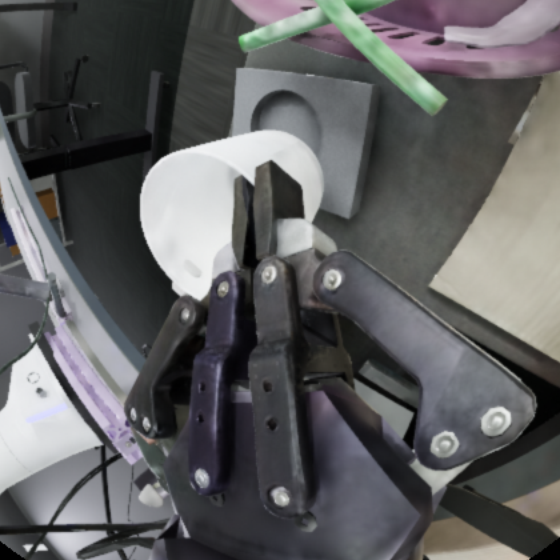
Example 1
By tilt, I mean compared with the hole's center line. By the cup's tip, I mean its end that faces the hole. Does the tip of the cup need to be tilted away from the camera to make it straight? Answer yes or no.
no
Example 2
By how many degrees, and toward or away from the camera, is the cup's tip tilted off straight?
14 degrees, away from the camera.
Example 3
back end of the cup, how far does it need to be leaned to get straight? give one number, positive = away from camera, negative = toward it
+14°
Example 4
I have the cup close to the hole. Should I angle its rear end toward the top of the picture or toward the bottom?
Top
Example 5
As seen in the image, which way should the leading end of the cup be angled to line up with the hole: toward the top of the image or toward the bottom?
bottom
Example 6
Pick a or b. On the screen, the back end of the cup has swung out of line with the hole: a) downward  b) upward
a
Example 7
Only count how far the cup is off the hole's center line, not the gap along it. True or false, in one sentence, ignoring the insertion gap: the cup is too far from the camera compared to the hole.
False, it is not too far from the camera.
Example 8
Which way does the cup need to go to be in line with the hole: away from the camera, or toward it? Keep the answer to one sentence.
It needs to go away from the camera.
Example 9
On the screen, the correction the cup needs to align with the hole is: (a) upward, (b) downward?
(a) upward
